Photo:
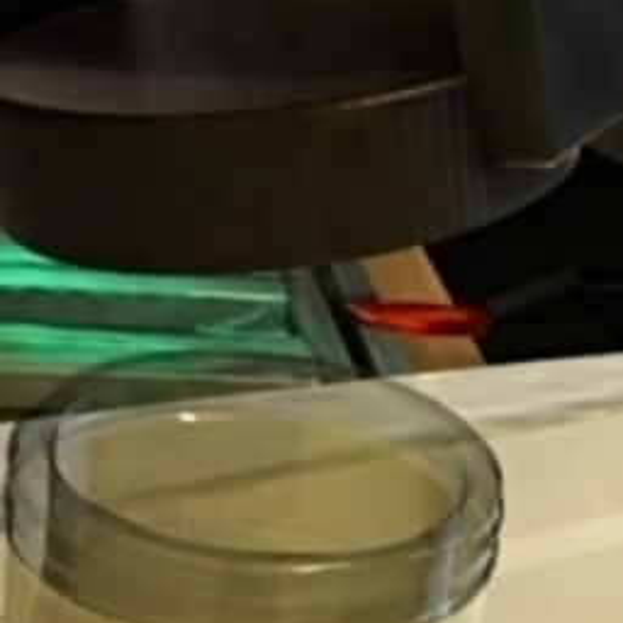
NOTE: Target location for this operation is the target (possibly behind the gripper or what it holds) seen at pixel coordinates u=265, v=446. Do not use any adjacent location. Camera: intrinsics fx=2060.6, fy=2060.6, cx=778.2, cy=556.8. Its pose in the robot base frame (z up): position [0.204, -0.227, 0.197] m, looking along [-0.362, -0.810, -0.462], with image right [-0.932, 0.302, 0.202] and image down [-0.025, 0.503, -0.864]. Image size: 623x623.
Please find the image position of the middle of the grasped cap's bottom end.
(294, 175)
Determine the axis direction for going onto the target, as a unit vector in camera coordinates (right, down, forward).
[-0.20, 0.86, 0.46]
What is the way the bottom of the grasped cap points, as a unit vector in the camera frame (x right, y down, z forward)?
[0.05, 0.88, 0.48]
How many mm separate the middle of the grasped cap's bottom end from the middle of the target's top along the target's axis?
25.8 mm
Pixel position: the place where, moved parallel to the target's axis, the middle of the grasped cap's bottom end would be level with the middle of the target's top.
(269, 431)
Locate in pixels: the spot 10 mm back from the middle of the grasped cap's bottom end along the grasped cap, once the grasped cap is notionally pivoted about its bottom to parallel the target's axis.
(305, 67)
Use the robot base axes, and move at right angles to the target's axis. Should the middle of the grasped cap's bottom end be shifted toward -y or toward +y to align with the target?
+y
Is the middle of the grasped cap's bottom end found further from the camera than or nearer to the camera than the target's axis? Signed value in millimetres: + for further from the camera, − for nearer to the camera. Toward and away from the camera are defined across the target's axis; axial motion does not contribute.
+3.3
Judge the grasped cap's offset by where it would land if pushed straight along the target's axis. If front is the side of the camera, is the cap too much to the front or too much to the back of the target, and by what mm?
Too much to the back, 3.3 mm.
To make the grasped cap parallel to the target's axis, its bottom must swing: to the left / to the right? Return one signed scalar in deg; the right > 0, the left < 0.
-14.6
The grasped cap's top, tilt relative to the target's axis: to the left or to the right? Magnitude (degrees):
14.6° left
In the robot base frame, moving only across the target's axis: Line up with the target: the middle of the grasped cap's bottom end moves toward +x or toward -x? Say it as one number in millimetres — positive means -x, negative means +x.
-0.7
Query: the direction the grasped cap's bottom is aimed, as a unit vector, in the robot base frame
[-0.25, 0.07, -0.97]
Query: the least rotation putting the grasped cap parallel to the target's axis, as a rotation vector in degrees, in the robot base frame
[-4, -14, 0]
